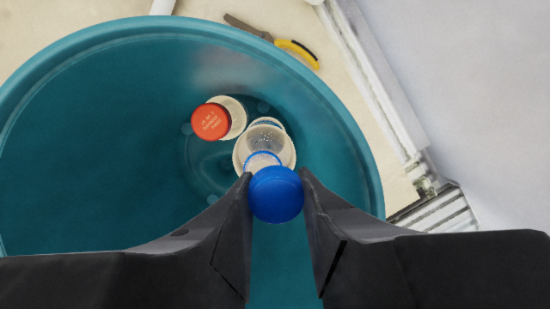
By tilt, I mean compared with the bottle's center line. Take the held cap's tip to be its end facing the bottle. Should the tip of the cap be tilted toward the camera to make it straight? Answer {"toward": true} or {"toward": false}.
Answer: {"toward": false}

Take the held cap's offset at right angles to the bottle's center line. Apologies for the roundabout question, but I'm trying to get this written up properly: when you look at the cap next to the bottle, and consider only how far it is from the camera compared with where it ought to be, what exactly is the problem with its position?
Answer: It's too close to the camera

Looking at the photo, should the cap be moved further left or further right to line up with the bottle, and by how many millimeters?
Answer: Further left, 8.3 mm

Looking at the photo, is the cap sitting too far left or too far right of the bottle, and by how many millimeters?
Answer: Too far right, 8.3 mm
